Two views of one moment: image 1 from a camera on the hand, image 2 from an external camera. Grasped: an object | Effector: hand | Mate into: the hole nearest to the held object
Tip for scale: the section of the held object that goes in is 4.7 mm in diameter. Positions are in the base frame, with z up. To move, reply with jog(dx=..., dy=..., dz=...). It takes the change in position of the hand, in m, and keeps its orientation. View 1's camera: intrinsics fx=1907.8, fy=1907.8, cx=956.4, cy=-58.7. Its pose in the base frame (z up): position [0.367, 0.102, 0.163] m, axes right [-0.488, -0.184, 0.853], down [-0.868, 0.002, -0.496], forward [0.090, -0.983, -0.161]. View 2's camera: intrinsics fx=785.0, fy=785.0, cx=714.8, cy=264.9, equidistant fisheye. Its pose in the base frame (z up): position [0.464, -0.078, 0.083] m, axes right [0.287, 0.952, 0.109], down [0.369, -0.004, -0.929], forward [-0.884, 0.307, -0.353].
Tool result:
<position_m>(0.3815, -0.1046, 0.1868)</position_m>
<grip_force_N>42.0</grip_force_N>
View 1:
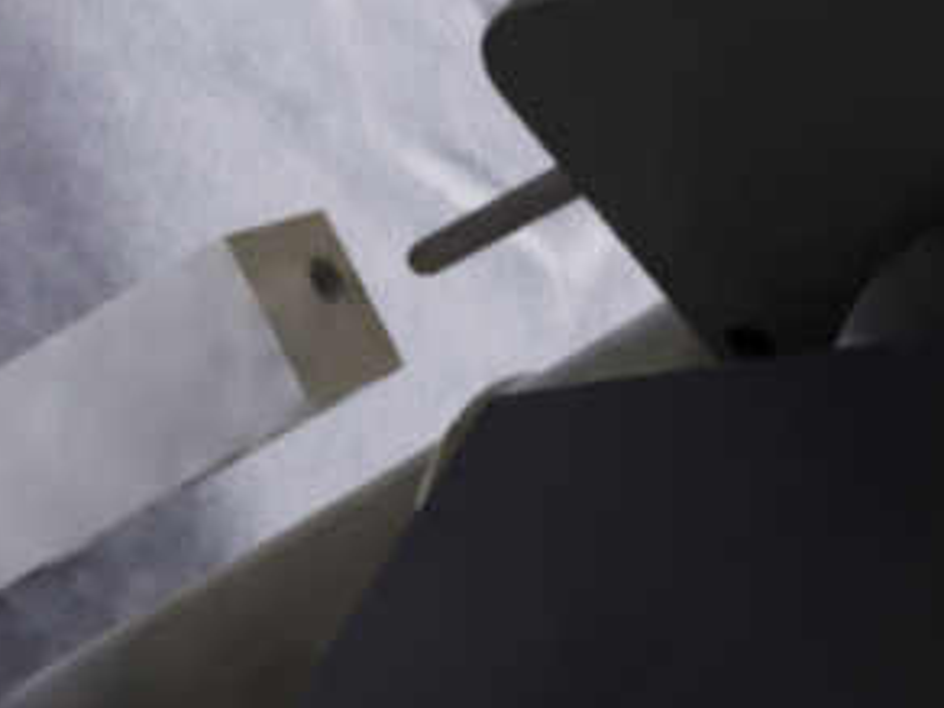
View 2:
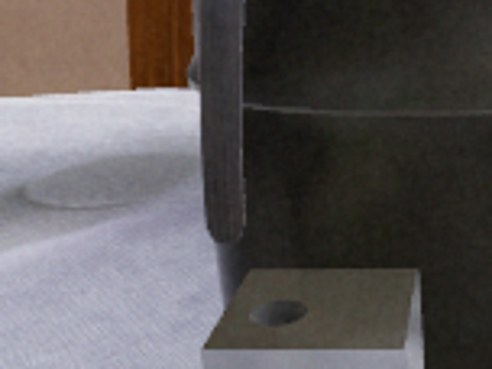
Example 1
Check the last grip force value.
42.0 N
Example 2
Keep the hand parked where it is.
jog(dx=0.0000, dy=0.0000, dz=0.0000)
